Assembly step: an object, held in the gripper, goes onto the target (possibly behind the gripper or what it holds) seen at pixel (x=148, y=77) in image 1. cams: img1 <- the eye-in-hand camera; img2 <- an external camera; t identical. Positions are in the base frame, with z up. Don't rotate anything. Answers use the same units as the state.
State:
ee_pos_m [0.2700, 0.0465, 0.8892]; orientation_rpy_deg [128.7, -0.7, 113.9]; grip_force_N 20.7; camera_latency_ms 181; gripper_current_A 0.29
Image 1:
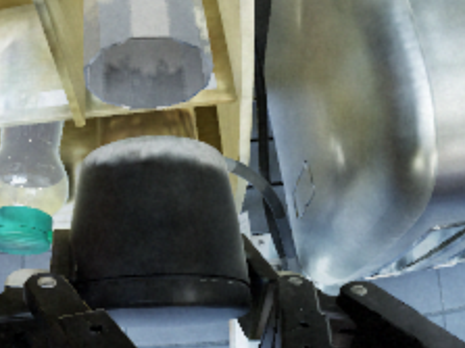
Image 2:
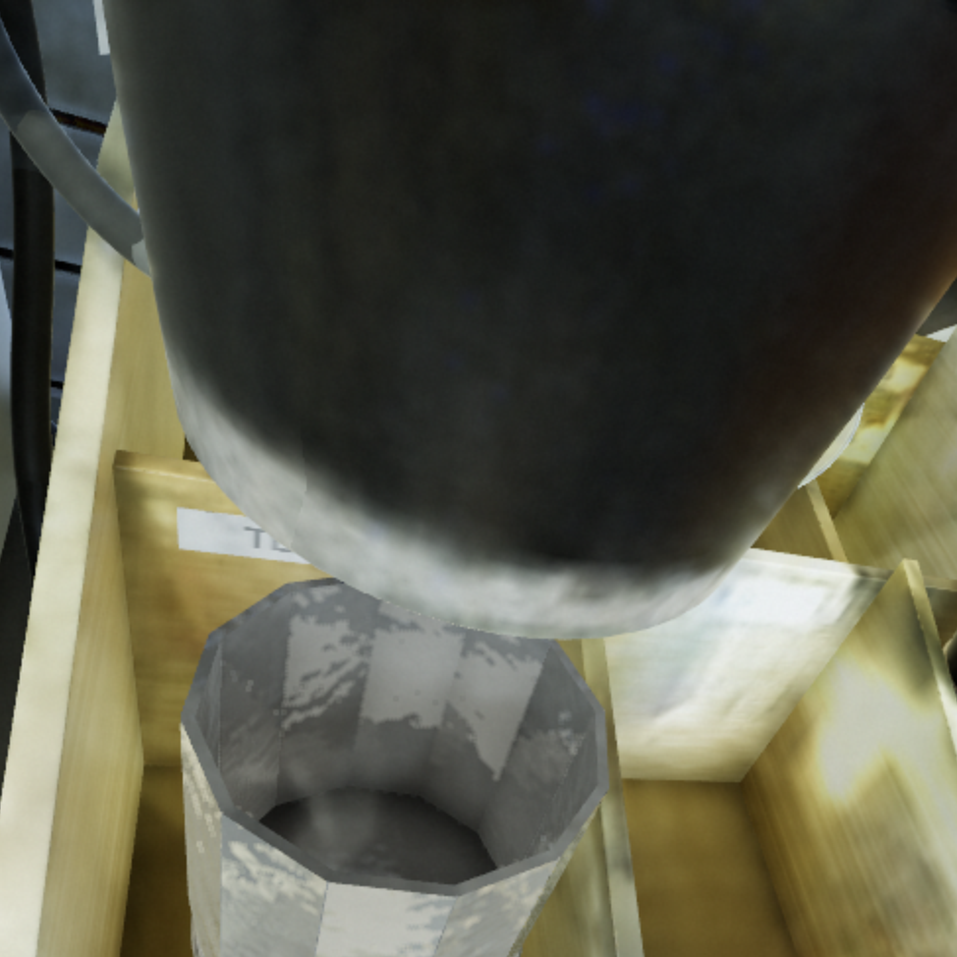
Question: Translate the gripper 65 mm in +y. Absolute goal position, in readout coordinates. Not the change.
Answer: [0.2700, 0.1115, 0.8892]
